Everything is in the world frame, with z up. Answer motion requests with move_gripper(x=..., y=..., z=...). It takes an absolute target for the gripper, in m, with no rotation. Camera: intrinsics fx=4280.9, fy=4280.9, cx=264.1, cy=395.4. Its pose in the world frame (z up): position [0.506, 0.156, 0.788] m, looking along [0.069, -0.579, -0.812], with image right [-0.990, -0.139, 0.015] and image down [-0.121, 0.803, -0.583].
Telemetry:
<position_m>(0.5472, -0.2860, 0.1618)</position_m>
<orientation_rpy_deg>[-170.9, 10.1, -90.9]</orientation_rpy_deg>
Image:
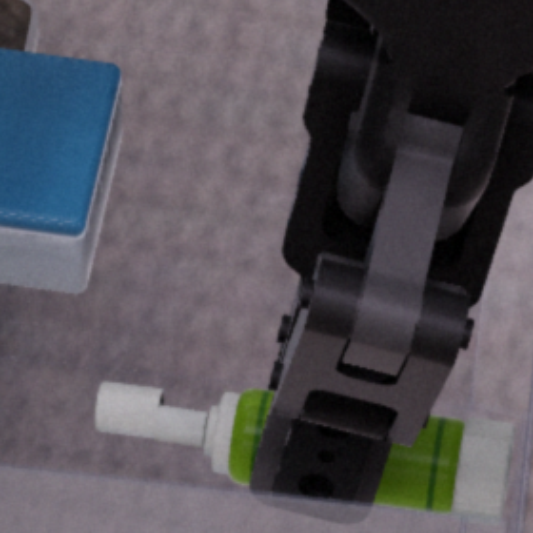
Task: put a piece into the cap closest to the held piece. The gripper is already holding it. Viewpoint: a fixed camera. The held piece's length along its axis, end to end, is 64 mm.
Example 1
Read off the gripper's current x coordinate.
0.5472
